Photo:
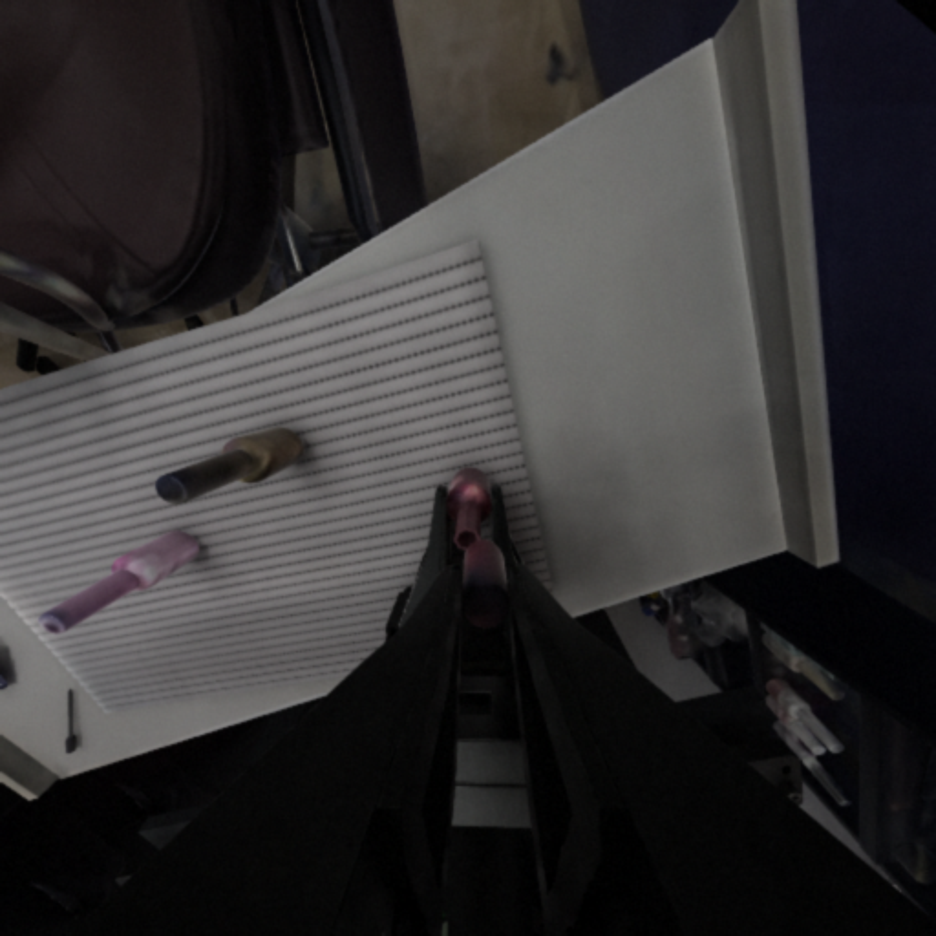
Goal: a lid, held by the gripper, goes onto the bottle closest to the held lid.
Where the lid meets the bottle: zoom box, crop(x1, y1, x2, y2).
crop(360, 500, 570, 710)
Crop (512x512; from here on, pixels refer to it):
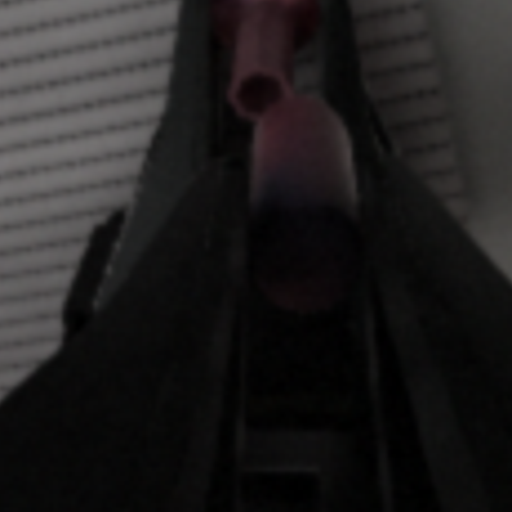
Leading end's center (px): (300, 140)
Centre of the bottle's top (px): (260, 95)
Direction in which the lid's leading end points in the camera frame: [0.03, -0.12, 0.99]
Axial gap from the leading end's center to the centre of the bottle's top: 15 mm
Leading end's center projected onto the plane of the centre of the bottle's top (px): (299, 90)
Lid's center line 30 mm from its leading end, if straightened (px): (305, 283)
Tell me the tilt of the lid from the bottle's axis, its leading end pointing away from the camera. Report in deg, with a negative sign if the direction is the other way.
11
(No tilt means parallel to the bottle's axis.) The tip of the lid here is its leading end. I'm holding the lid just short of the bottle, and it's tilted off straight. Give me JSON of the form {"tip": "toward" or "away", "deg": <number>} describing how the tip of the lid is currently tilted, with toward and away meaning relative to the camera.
{"tip": "away", "deg": 11}
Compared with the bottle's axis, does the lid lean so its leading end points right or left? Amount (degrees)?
0 deg
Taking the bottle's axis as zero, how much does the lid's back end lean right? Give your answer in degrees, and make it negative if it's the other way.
0
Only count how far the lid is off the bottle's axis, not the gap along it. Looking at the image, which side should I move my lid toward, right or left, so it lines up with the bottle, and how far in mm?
Left, 7 mm
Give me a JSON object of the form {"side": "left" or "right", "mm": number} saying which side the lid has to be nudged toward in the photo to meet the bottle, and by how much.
{"side": "left", "mm": 7}
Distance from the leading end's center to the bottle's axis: 7 mm
